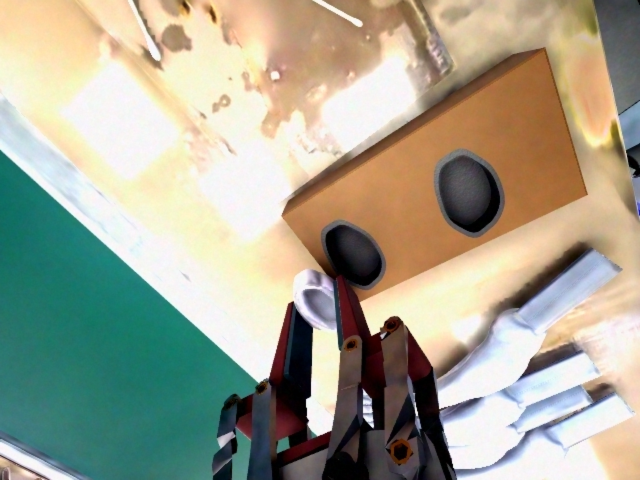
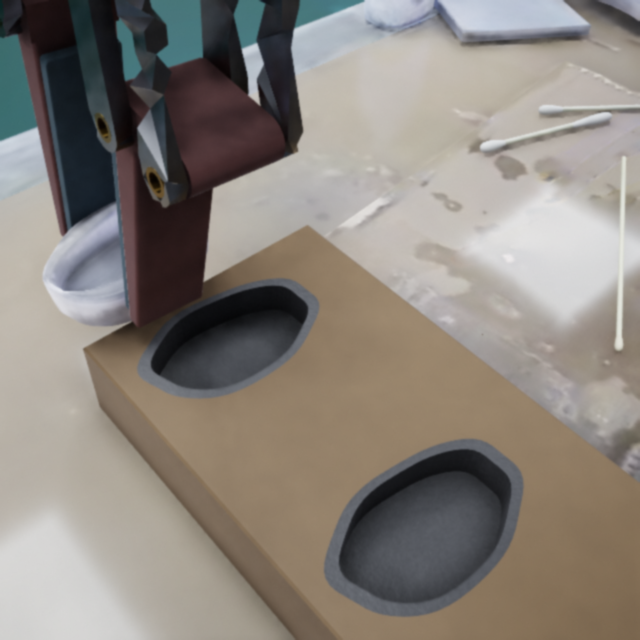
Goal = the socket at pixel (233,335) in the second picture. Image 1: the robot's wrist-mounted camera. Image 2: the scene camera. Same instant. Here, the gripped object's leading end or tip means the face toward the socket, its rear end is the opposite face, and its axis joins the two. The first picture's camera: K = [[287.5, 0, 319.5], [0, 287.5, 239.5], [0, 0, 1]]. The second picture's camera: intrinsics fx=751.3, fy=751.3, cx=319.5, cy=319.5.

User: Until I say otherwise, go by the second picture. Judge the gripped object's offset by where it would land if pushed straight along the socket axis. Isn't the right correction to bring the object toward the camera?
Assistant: Yes
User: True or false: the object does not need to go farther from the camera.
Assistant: True
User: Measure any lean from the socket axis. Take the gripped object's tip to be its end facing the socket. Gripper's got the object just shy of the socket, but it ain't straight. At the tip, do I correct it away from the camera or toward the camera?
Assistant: Toward
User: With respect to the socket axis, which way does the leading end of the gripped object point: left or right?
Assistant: Right
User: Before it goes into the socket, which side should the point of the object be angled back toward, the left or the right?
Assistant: It should be angled back toward the left.
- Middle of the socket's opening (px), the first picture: (354, 256)
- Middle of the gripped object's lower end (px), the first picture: (321, 294)
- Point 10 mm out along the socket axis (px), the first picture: (355, 264)
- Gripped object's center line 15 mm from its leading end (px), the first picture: (323, 309)
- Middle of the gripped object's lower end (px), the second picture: (136, 274)
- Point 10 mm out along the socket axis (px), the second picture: (232, 311)
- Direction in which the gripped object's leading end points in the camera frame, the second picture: [-0.02, 0.55, 0.84]
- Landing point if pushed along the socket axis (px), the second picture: (138, 288)
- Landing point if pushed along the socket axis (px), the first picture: (321, 288)
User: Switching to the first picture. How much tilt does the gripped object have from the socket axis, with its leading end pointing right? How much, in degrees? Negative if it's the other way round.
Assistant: -8.4
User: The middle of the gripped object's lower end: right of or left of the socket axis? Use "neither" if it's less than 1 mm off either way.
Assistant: Left
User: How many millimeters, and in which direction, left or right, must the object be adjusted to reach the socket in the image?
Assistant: 22 mm, right
